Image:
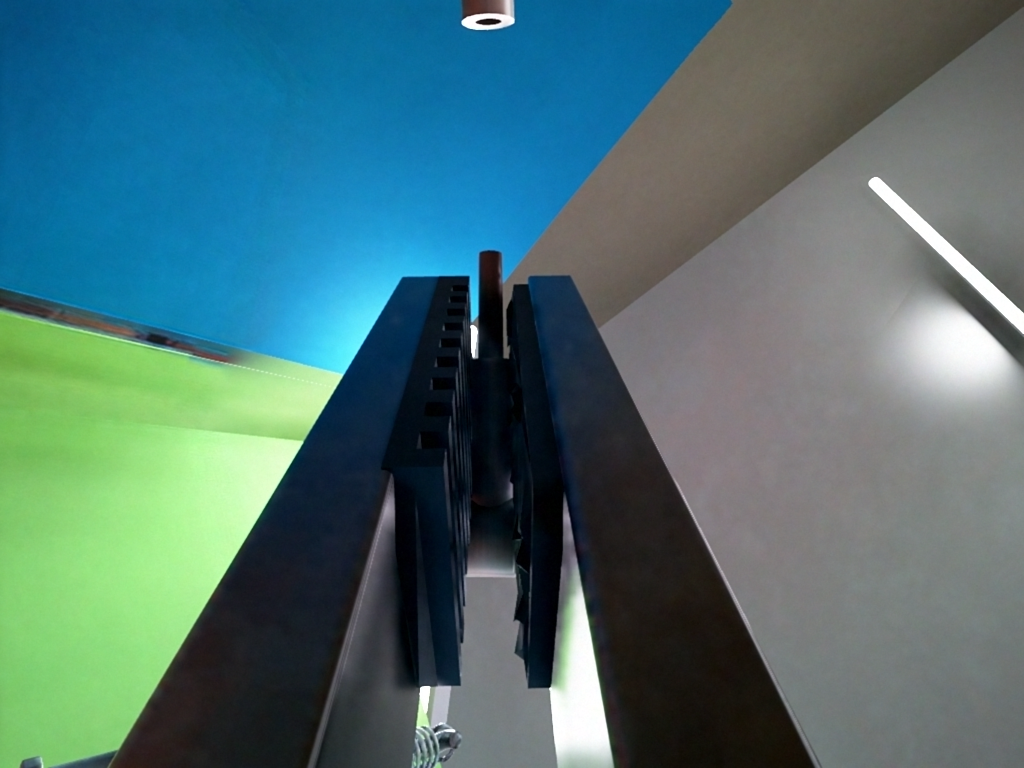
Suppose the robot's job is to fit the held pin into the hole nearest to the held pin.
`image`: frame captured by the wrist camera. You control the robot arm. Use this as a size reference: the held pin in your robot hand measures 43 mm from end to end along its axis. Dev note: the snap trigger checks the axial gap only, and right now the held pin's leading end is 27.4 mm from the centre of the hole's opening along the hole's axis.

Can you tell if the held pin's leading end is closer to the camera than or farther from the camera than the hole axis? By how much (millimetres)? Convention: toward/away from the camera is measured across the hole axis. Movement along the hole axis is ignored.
closer, 2.6 mm
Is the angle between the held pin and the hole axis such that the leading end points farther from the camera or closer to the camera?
farther
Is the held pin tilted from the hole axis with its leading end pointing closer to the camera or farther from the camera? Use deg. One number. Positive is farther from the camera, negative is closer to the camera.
+22
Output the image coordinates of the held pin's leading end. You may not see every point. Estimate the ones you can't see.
(490, 251)
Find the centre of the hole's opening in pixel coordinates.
(488, 20)
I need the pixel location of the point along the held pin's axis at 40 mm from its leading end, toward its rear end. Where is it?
(491, 552)
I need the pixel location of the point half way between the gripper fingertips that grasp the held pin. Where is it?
(488, 357)
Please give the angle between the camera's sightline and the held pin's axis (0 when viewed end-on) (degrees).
72°
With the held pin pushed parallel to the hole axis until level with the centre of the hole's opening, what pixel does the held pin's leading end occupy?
(488, 13)
